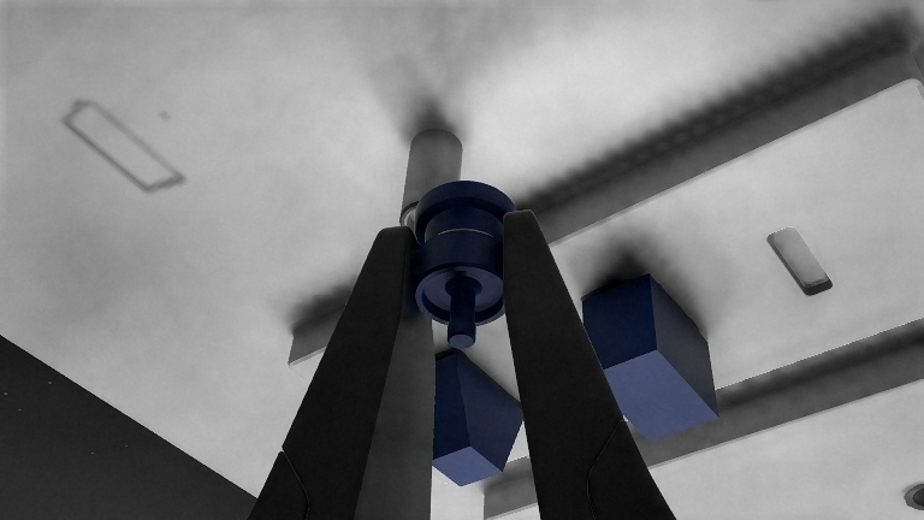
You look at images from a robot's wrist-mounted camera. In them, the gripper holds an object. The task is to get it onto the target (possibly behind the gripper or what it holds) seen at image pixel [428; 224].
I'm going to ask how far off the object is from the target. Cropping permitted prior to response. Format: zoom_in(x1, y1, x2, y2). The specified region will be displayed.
zoom_in(360, 80, 640, 360)
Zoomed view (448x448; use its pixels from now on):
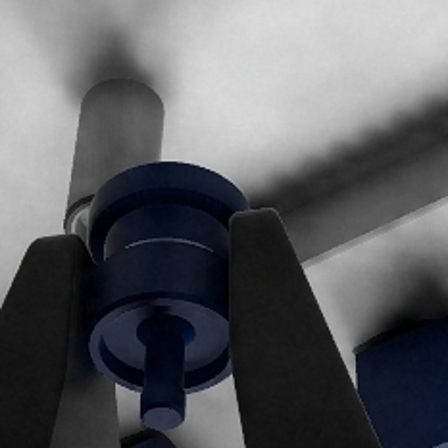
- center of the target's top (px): [109, 231]
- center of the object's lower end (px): [170, 217]
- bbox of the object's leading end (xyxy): [88, 157, 252, 272]
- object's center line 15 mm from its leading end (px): [165, 348]
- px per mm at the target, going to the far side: 7.9
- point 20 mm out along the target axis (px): [90, 399]
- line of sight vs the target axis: 44°
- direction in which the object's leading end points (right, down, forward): [0.03, -0.74, 0.67]
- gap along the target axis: 2.0 mm
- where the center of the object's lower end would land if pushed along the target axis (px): [171, 202]
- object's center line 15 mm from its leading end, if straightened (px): [160, 343]

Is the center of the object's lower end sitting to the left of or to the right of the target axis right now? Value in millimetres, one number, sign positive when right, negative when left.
5.3

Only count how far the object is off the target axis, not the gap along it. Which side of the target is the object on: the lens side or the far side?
the lens side

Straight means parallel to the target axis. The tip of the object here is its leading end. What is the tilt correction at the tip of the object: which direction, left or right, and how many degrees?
Right, 2°

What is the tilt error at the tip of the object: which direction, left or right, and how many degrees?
Left, 2°

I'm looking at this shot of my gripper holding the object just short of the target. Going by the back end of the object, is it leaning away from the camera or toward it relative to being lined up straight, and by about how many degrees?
Away from the camera, 2°
